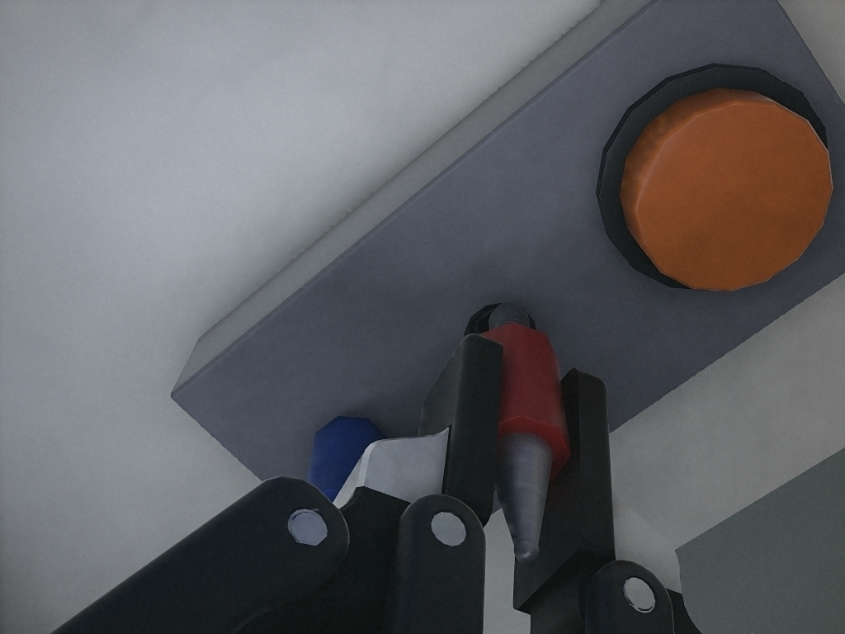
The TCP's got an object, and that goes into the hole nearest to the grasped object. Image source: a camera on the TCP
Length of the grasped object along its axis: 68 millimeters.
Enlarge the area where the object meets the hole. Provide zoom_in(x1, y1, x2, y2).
zoom_in(400, 160, 640, 400)
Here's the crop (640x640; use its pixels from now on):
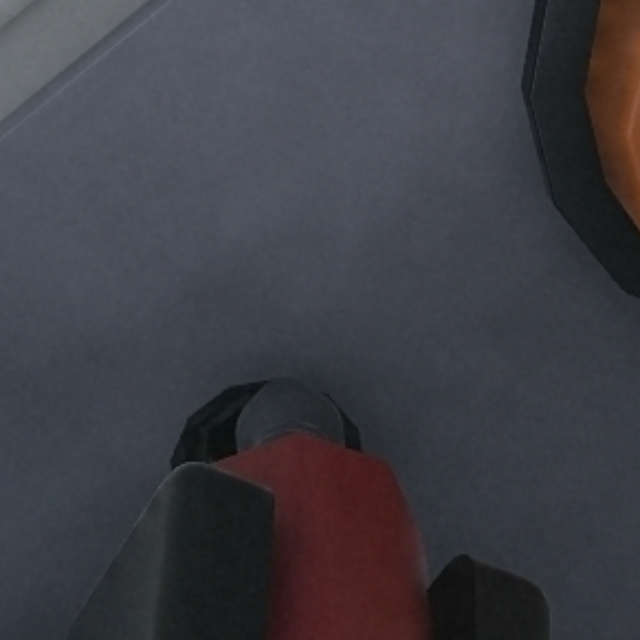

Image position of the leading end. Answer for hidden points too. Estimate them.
(287, 403)

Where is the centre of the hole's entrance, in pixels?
(267, 468)

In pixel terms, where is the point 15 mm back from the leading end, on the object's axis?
(295, 511)

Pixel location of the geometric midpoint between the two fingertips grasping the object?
(302, 604)

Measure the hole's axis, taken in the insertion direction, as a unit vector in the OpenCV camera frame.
[-0.01, -0.40, 0.92]

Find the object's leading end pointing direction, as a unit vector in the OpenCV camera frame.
[0.04, -0.52, 0.86]

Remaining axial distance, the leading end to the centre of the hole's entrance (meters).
0.0031 m

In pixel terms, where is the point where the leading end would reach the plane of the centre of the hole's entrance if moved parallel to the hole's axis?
(283, 387)

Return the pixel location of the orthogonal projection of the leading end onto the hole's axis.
(271, 485)

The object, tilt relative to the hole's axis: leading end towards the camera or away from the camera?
Towards

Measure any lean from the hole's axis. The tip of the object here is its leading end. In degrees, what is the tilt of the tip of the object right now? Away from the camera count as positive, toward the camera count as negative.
-7°

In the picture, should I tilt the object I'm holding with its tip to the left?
Yes

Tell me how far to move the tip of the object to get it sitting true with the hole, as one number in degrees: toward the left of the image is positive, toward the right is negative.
5°

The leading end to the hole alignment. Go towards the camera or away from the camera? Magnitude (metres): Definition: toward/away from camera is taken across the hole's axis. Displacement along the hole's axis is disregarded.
0.0065 m away

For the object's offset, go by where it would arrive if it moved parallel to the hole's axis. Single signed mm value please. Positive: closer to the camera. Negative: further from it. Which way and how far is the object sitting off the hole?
6.5
